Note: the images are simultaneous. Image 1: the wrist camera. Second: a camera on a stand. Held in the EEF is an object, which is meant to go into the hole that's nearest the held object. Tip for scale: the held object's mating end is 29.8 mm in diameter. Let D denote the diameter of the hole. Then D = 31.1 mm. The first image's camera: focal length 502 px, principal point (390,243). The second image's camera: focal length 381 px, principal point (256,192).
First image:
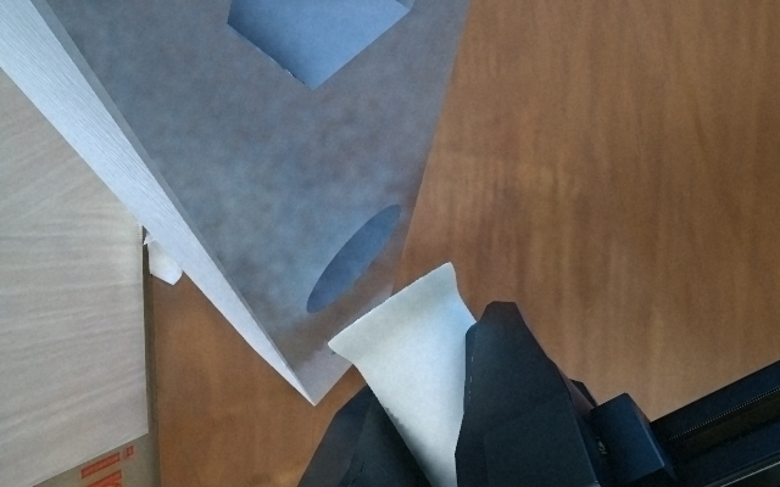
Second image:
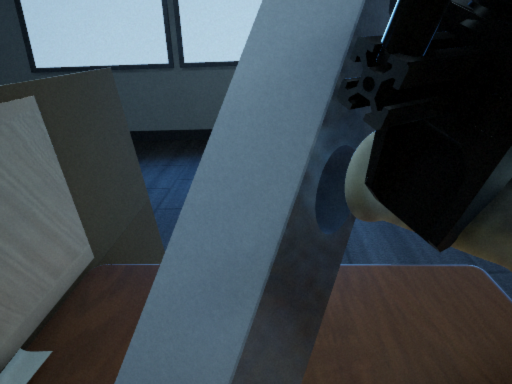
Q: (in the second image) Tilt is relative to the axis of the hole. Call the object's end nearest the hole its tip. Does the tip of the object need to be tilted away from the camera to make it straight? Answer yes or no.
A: no
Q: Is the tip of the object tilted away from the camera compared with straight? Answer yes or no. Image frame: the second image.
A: yes
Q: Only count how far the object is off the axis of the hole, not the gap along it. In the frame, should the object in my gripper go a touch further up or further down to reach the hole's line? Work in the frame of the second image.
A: down
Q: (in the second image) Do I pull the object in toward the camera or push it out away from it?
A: Push it out away from the camera, 2.5 mm.
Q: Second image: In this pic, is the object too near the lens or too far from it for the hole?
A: Too near
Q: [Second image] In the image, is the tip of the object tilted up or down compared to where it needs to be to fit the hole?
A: up
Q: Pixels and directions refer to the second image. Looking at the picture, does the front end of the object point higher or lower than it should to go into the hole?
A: higher
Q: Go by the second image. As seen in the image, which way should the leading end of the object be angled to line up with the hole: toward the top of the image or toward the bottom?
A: bottom
